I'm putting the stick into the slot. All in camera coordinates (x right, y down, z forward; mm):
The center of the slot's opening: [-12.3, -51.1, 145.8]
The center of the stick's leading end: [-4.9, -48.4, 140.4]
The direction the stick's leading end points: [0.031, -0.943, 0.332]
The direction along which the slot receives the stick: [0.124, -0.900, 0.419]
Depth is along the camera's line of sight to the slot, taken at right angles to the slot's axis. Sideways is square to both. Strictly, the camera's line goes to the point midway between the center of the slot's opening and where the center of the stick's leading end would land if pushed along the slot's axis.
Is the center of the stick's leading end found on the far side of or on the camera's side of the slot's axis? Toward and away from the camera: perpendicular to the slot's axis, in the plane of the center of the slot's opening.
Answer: camera's side
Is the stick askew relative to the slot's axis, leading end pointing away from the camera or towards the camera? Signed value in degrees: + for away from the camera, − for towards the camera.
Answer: -4
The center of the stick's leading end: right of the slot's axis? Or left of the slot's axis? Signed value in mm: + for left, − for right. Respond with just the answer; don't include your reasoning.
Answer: -7
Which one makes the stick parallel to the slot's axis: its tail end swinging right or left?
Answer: left
